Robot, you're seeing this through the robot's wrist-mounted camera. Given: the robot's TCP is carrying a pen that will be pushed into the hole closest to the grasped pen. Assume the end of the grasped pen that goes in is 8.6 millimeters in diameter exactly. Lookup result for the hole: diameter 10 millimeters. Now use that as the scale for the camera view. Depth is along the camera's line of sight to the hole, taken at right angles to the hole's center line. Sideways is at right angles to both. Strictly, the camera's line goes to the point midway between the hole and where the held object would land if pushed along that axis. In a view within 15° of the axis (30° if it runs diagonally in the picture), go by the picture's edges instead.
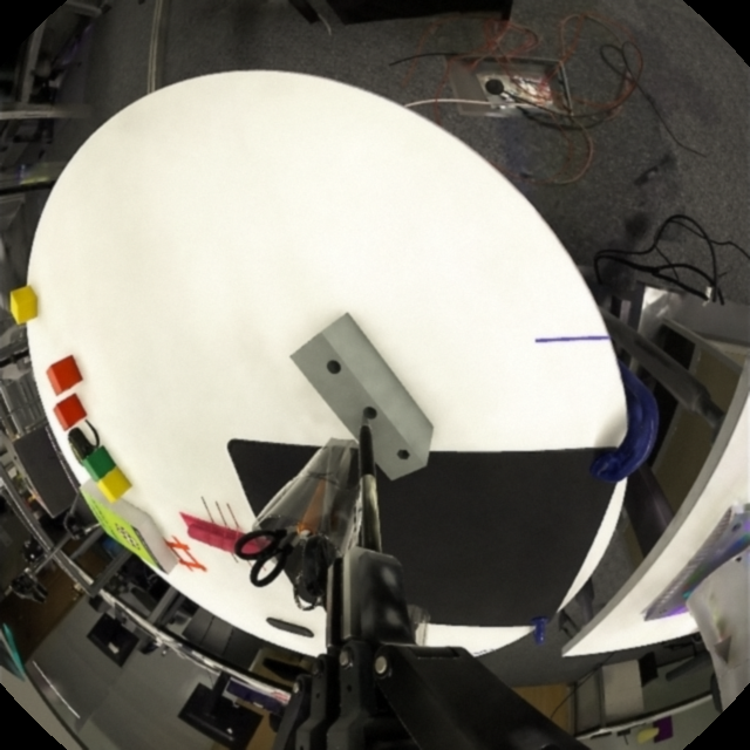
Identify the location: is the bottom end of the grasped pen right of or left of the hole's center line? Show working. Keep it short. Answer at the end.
Leading end at [364, 414], hole at [370, 413]
Gap along the axis ≈ 2.6 mm
Pushed straight in, it lands at [365, 412]
Its miss has a component of 4.2 px left
Scale that way ≈ 1.43 px/mm
Offset = 4.2 / 1.43 = 2.9 mm
Final answer: Left
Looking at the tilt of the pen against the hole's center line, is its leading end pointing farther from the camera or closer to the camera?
Farther
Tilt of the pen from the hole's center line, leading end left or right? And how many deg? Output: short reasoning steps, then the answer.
Leading end at [364, 414]
50 mm back along its center line: [366, 458]
If it were straight, that would be at [340, 457]
The difference has a component of 23.4 px right
At about 1.76 px/mm, that's 23.4 / 1.76 = 13.3 mm
Its rear end leans asin(13.3 / 50) = 15° that way, so its leading end points left
Final answer: Left, 15°
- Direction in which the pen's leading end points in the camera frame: [-0.05, -0.40, 0.91]
